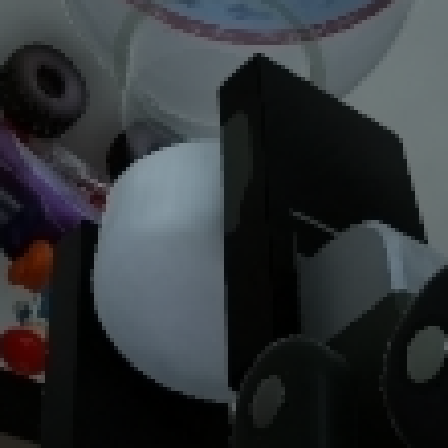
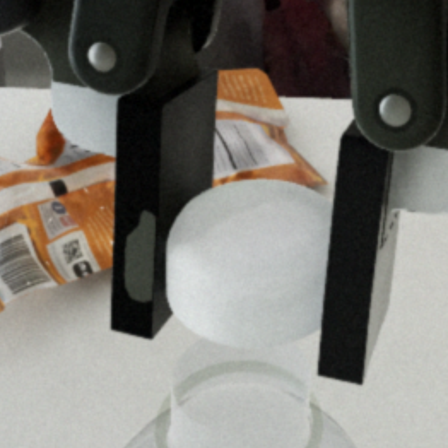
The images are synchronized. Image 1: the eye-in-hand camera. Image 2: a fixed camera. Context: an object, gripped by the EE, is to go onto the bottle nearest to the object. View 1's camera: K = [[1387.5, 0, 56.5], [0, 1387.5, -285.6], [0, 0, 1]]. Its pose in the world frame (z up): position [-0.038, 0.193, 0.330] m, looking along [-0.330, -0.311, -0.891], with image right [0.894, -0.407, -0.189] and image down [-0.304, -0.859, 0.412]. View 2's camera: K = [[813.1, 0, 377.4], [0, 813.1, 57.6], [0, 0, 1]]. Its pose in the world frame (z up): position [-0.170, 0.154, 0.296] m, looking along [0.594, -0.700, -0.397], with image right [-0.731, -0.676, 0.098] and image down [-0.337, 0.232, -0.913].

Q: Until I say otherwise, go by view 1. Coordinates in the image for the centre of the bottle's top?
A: (210, 123)
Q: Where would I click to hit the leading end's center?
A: (225, 236)
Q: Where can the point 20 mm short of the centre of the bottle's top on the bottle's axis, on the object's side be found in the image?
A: (193, 244)
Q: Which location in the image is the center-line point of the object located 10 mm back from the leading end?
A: (217, 304)
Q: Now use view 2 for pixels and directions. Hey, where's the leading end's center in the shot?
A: (258, 284)
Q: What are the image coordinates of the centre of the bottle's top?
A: (242, 375)
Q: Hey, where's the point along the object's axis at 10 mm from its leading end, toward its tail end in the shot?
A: (260, 233)
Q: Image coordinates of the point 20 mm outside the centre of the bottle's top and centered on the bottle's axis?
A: (246, 276)
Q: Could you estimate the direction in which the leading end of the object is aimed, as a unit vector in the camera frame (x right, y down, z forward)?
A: [-0.08, 0.91, 0.41]
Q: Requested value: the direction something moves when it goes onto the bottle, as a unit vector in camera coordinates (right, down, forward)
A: [-0.10, 0.91, 0.40]
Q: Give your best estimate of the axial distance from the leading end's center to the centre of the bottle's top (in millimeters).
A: 15.2 mm
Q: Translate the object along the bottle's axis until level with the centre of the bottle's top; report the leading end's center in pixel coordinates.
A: (255, 357)
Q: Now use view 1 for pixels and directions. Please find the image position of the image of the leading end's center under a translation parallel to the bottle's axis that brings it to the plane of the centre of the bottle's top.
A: (235, 145)
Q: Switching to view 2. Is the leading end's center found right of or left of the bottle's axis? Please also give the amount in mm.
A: Right, 1.9 mm
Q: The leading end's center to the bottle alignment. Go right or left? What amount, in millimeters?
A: Left, 1.9 mm
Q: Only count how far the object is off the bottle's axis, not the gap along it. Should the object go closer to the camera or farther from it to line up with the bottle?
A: Closer
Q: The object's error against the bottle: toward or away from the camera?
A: Away
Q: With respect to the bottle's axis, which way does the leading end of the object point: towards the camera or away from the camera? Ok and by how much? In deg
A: Away, 1°
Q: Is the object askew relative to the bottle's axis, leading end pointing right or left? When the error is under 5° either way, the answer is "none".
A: none
